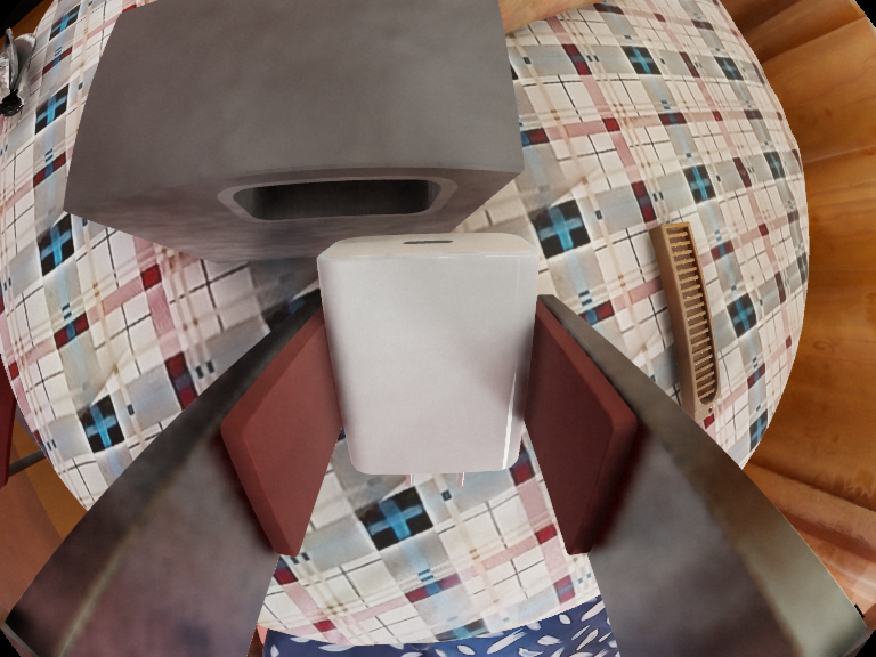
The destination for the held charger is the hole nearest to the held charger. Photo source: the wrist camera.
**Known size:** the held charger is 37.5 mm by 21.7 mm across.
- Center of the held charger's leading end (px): [427, 241]
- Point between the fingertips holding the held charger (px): [431, 355]
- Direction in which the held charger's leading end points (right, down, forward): [-0.02, -0.91, -0.40]
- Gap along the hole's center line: 10 mm
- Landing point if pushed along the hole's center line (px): [425, 189]
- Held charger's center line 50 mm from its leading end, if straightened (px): [441, 502]

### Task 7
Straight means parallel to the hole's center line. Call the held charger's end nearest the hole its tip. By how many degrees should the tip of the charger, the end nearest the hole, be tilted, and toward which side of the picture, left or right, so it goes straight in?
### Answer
2° to the right

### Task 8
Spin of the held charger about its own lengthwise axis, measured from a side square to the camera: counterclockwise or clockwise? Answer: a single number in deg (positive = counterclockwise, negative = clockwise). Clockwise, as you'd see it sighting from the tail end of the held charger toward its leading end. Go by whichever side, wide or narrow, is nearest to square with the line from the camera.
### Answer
0

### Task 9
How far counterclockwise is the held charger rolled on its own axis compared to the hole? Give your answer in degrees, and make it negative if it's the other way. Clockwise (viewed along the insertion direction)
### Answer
+11

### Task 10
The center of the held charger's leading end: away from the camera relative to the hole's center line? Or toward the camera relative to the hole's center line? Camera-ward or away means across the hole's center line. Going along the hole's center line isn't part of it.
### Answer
Toward

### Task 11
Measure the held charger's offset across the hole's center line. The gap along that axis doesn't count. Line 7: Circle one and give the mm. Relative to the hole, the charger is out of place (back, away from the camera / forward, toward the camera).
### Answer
Forward, toward the camera, 5 mm

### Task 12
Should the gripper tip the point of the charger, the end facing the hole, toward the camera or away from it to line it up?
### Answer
Away from it

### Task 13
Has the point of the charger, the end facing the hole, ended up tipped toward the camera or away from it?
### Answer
Toward the camera
